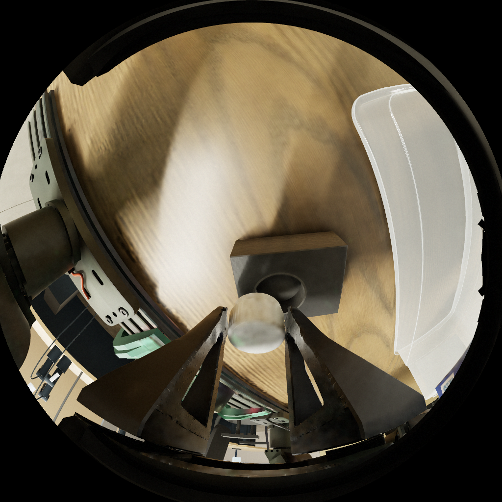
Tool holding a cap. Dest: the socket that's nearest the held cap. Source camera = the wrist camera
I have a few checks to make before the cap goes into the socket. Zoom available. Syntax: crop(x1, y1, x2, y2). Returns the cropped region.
crop(180, 230, 360, 410)
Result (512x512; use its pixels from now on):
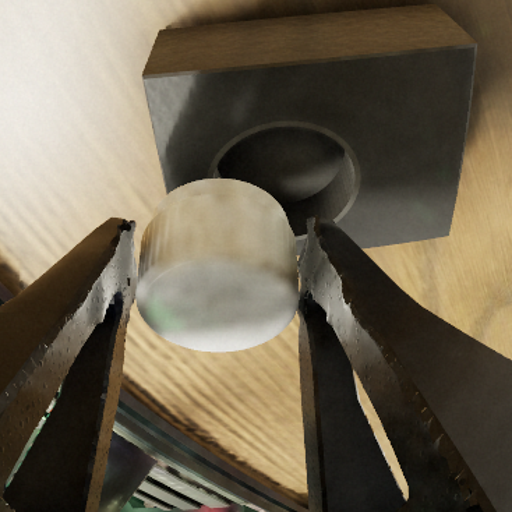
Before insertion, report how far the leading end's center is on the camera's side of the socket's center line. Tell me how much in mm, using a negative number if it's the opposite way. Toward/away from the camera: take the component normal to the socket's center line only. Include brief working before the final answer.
Leading end at (219, 232), socket at (284, 187)
Gap along the axis ≈ 10.1 mm
Pushed straight in, it lands at (220, 201)
Its miss has a component of 12.4 px away from the camera
Scale that way ≈ 3.48 px/mm
Offset = 12.4 / 3.48 = 3.6 mm
=> -3.6
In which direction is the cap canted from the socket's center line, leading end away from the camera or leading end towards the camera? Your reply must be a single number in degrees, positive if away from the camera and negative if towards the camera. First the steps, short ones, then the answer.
If it were straight, the cap would be seen about 43° from end-on
It's seen about 42° from end-on
Its tail end leans 43 - 42 = 1° towards the camera, so its leading end points away from the camera
=> 1
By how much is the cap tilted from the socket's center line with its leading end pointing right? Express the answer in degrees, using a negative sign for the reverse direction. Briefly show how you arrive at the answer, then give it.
Leading end at (219, 232)
20 mm back along its center line: (217, 305)
If it were straight, that would be at (214, 306)
The difference has a component of 2.7 px right
At about 5.62 px/mm, that's 2.7 / 5.62 = 0.5 mm
Its tail end leans asin(0.5 / 20) = 1° that way, so its leading end points left
=> -1
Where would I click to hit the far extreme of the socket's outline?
(283, 238)
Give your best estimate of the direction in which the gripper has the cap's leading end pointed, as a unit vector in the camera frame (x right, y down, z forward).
[0.04, -0.39, 0.92]
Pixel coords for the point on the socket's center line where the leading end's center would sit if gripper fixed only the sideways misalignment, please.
(287, 217)
